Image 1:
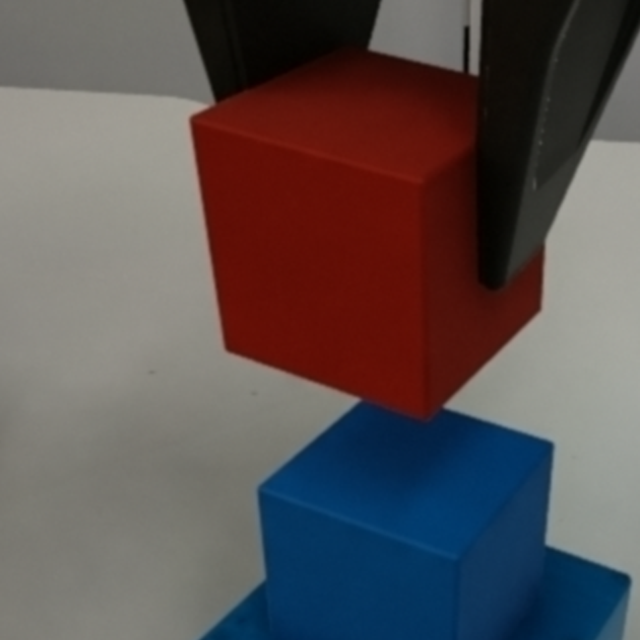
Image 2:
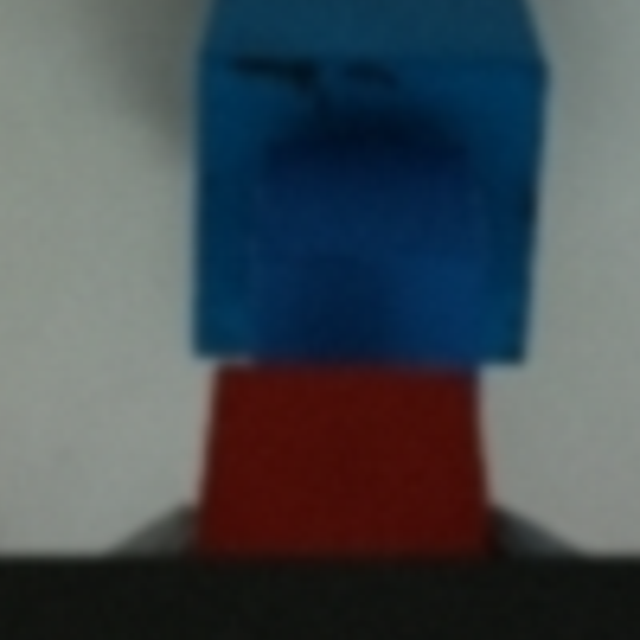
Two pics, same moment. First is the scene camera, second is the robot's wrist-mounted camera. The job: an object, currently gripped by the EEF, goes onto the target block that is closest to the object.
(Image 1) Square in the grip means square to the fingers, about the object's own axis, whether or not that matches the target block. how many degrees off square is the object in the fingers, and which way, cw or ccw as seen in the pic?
2° cw

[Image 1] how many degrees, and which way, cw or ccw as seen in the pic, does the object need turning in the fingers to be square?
2° ccw

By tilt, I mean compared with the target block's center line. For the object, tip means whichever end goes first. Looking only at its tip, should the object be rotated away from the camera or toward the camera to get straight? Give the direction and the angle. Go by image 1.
Toward the camera, 4°

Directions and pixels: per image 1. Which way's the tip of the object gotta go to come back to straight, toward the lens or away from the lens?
Toward

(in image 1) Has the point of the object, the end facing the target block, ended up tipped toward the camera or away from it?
Away from it

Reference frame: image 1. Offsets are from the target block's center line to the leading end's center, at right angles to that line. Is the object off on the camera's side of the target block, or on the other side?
the other side

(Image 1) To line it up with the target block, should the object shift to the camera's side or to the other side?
the camera's side

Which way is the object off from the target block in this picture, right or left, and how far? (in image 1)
Left, 2.8 mm

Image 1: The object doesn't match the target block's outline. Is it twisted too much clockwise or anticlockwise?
clockwise
